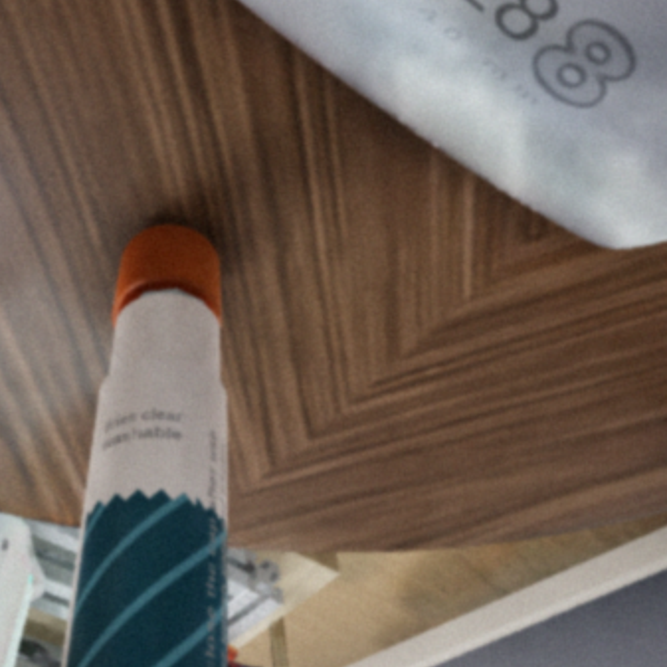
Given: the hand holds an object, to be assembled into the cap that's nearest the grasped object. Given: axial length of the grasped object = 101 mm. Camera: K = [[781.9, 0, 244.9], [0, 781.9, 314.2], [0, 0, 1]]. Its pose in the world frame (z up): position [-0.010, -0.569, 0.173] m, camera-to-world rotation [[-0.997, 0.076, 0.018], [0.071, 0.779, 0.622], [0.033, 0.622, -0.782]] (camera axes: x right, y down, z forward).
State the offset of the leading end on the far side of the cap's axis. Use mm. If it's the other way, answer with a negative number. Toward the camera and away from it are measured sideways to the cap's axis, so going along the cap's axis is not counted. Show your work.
Leading end at x=168, y=317, cap at x=166, y=319
Gap along the axis ≈ 7.7 mm
Pushed straight in, it lands at x=170, y=297
Its miss has a component of 22.9 px to the near side
Scale that way ≈ 3.3 px/mm
Offset = 22.9 / 3.3 = 6.9 mm
=> -6.9

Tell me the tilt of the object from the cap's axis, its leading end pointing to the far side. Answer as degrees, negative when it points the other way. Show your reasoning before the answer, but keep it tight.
Leading end at x=168, y=317
50 mm back along its center line: x=155, y=514
If it were straight, that would be at x=156, y=493
The difference has a component of 23.3 px to the far side
At about 3.5 px/mm, that's 23.3 / 3.5 = 6.7 mm
Its rear end leans asin(6.7 / 50) = 8° that way, so its leading end points to the near side
=> -8

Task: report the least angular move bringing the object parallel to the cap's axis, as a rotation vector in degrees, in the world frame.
[8, -1, 0]

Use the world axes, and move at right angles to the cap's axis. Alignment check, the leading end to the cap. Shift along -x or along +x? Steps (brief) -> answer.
Move right ≈ -0.5 mm, along [-0.98, 0.19, 0.00]
Move to the far side ≈ 6.9 mm, along [0.19, 0.98, 0.00]
x: -0.5 × -0.98 + 6.9 × 0.19 = 1.8 mm
=> +x

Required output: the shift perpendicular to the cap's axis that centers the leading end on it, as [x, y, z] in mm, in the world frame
[1.7, 6.7, 0.0]
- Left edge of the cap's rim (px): x=116, y=316
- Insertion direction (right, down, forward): [-0.03, -0.62, 0.78]
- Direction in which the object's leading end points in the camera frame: [-0.02, -0.72, 0.69]
